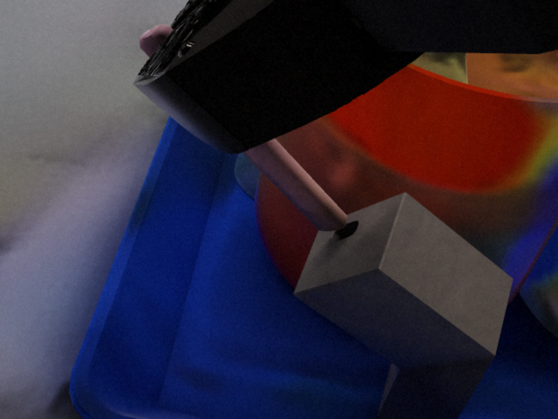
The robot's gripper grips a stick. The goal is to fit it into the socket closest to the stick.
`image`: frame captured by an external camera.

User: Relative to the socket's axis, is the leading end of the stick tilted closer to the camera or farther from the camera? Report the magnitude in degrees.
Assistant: 9° farther
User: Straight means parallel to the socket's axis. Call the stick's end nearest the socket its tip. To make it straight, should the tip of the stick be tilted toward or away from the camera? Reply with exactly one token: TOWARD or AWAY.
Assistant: TOWARD
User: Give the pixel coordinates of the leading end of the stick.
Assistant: (335, 226)
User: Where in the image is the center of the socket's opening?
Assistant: (345, 231)
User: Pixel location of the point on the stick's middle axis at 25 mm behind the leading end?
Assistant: (288, 177)
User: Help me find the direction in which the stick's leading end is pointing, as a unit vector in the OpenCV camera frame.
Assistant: [0.61, 0.61, 0.50]
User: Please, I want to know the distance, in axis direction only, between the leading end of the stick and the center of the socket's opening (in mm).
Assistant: 3.1
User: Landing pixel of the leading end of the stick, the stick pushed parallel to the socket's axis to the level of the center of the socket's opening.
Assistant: (342, 231)
